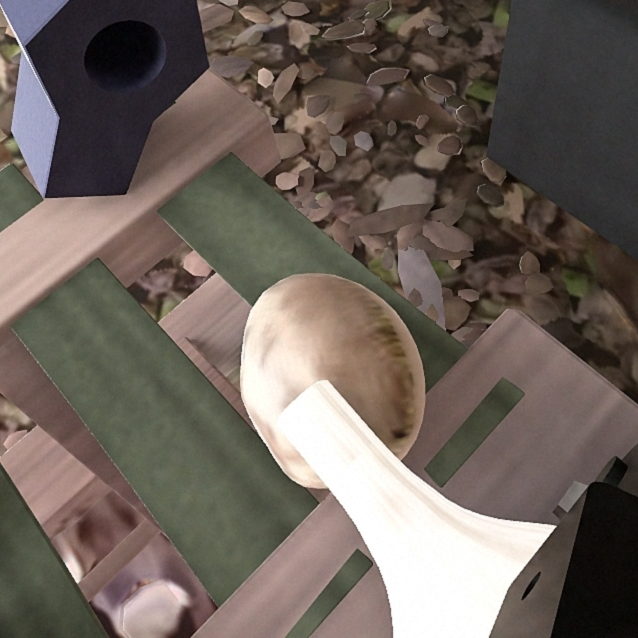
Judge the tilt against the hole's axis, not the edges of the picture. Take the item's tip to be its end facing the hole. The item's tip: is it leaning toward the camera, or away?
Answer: toward
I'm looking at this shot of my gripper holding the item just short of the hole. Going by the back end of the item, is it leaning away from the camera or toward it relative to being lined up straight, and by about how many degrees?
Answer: Away from the camera, 11°
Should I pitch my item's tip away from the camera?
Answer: Yes.
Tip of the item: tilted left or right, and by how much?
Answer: Left by 9°
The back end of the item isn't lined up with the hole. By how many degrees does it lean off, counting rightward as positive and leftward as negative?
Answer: +9°
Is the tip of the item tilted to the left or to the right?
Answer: The tip is tilted to the left.
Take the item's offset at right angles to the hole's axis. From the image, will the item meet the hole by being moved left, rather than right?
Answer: No
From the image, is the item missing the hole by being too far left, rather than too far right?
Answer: Yes
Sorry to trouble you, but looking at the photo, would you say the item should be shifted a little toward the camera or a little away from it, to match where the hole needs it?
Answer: toward
